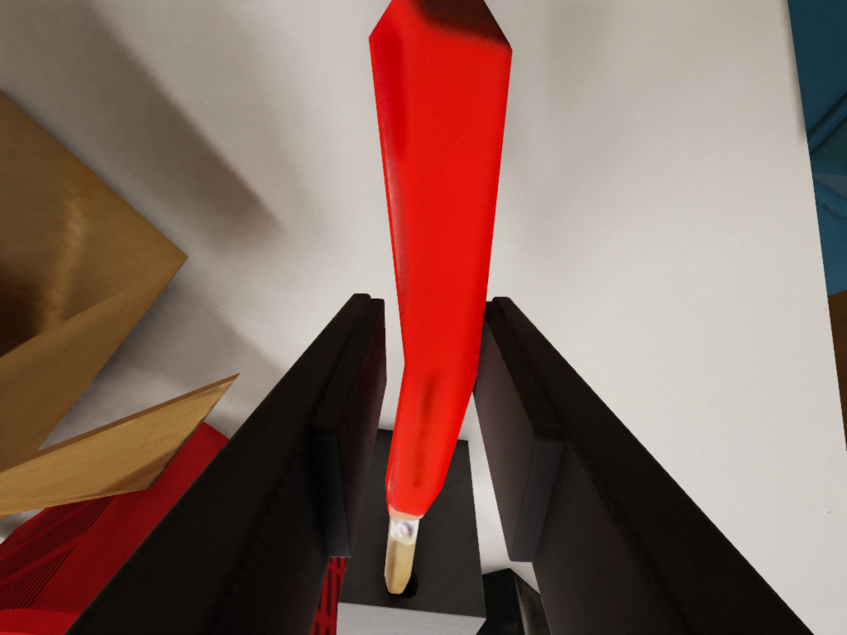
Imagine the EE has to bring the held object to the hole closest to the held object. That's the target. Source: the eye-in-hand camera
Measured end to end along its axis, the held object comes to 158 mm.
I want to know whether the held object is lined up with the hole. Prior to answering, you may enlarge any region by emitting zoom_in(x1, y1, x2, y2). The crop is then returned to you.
zoom_in(330, 520, 440, 630)
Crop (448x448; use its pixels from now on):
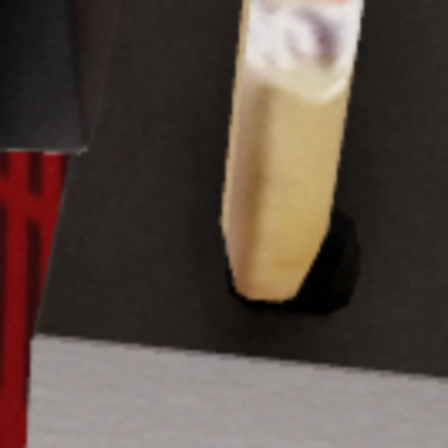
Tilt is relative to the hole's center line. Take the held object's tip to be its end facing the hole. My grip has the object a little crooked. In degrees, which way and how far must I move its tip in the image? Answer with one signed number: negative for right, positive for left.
5°
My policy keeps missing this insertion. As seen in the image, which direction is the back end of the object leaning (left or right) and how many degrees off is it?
Left, 5 degrees
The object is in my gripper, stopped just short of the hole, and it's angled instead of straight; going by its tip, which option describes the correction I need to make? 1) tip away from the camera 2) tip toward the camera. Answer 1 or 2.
1
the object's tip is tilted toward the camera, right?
yes
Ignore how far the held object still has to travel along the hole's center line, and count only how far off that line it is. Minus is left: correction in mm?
1.6 mm
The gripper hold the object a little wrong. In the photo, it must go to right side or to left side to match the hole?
Right side
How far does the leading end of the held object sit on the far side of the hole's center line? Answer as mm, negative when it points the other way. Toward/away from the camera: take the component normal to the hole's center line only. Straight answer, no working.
-2.4
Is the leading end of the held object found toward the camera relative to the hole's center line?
yes
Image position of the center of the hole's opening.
(292, 255)
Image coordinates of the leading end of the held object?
(268, 274)
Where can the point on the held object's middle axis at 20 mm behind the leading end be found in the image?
(282, 133)
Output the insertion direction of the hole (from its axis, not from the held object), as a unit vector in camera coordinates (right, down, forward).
[-0.16, 0.85, 0.51]
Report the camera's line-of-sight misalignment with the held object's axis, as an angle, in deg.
26
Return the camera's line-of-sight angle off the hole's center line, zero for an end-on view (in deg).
20
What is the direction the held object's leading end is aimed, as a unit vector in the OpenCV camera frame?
[-0.09, 0.91, 0.40]
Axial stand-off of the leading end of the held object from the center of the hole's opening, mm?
1.1 mm
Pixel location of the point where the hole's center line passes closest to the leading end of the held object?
(294, 249)
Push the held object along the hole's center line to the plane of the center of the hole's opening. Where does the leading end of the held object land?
(266, 279)
